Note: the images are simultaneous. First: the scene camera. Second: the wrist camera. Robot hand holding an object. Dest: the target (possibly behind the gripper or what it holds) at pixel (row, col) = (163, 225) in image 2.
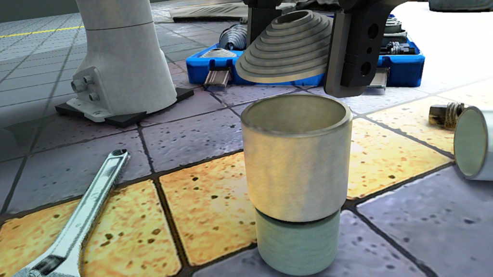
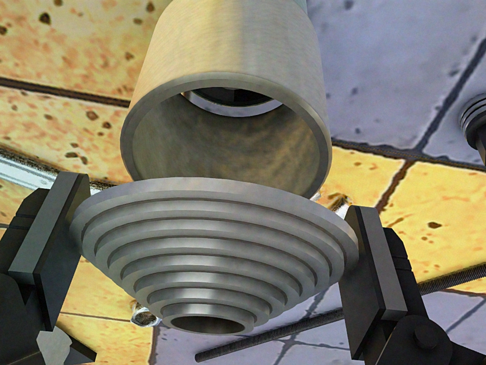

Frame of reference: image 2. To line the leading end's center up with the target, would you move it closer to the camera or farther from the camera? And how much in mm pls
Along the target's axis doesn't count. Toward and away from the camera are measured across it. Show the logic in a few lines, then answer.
Image 2: leading end at (215, 246), target at (225, 163)
Image 1: leading end at (298, 53), target at (295, 110)
Let g be the gap along the axis, d the offset away from image 2's camera, and s the offset to the right in image 2
s ≈ -0.6 mm
In image 2 it looks 22.5 mm out along the axis: 0.72 g + 0.7 d = 22.5
In image 1 it looks 33.3 mm out along the axis: 0.93 g - 0.23 d - 0.3 s = 33.3
Solving: g = 34.7 mm, d = -3.6 mm
Final answer: 3.6 mm farther
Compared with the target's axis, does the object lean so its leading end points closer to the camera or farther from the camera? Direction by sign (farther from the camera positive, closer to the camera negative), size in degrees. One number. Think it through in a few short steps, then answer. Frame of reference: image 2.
Leading end at (215, 246)
20 mm back along its center line: (208, 321)
If it were straight, that would be at (209, 315)
The difference has a component of 8.0 px farther from the camera
At about 1.84 px/mm, that's 8.0 / 1.84 = 4.3 mm
Its rear end leans asin(4.3 / 20) = 12° that way, so its leading end points closer to the camera
Final answer: -12
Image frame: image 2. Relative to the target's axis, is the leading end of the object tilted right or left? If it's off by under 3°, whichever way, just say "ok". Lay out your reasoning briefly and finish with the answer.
Leading end at (215, 246)
20 mm back along its center line: (208, 321)
If it were straight, that would be at (209, 315)
The difference has a component of 0.1 px left
At about 4.07 px/mm, that's 0.1 / 4.07 = 0.0 mm
Its rear end leans asin(0.0 / 20) = 0° that way
Final answer: ok
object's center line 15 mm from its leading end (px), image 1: (293, 27)
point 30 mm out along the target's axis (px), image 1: (294, 63)
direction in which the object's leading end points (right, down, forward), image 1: [0.27, 0.81, 0.53]
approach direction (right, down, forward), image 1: [0.08, 0.89, 0.45]
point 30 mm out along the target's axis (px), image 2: (218, 239)
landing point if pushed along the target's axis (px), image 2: (224, 156)
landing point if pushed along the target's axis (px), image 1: (298, 109)
